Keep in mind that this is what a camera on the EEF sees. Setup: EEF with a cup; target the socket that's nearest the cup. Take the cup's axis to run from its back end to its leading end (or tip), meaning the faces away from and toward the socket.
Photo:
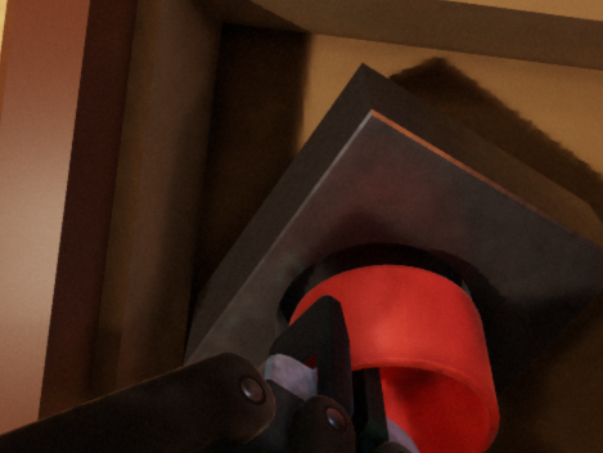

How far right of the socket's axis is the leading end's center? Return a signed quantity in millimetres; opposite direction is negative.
2.6
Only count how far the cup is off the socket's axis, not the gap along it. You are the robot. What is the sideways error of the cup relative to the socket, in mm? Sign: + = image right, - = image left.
+2.6 mm
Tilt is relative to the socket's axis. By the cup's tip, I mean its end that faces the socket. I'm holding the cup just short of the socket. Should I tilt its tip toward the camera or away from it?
Away from the camera.
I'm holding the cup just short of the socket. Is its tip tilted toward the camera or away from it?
Toward the camera.
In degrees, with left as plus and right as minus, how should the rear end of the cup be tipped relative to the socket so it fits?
-5.1°
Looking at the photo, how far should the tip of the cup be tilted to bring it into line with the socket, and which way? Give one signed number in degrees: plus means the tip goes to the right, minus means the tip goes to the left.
-5.1°
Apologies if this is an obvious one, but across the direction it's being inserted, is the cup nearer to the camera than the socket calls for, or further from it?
nearer
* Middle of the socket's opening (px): [375, 325]
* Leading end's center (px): [385, 325]
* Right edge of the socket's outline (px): [473, 310]
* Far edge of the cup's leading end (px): [393, 381]
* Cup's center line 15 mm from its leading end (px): [386, 372]
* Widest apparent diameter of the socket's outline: 199 px
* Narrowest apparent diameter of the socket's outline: 153 px
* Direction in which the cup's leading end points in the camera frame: [-0.03, -0.59, 0.81]
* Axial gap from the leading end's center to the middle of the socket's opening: 9.2 mm
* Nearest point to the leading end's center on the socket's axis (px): [378, 347]
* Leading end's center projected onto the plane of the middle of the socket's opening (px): [382, 303]
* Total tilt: 9.8 deg
